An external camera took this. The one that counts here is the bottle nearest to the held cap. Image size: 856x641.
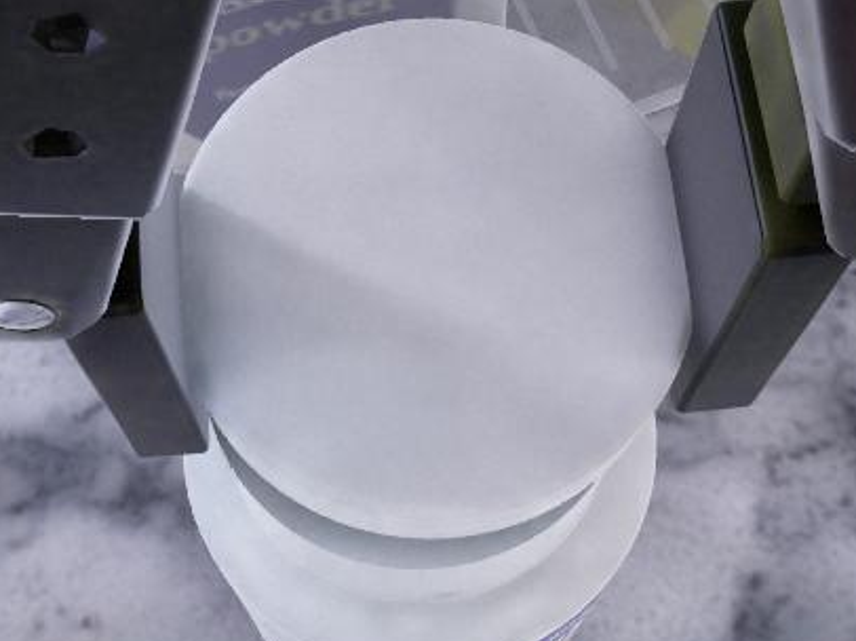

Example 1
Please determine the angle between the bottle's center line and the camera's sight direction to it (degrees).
19°
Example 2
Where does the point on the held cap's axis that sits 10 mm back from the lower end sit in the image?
(430, 257)
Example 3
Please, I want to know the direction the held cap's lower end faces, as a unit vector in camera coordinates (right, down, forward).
[0.06, 0.26, 0.96]
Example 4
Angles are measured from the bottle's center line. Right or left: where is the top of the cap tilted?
right
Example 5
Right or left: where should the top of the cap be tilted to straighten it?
left
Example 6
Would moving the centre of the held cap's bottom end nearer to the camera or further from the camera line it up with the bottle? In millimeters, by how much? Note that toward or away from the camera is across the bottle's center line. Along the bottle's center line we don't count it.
nearer, 5.5 mm
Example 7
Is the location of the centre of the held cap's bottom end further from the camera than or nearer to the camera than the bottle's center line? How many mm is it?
further, 5.5 mm
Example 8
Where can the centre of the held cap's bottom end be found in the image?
(426, 294)
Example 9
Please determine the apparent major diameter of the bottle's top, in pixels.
433 px
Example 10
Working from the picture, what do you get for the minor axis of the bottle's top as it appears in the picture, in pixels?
400 px
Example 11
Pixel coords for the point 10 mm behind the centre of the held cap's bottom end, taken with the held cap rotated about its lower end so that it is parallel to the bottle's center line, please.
(427, 251)
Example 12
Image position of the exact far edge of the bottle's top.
(417, 160)
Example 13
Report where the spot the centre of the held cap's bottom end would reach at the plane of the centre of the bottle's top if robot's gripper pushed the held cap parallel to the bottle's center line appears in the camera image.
(426, 302)
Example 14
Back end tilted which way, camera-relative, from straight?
Toward the camera.
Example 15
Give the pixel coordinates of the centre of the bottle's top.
(415, 356)
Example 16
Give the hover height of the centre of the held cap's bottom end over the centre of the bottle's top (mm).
2.2 mm
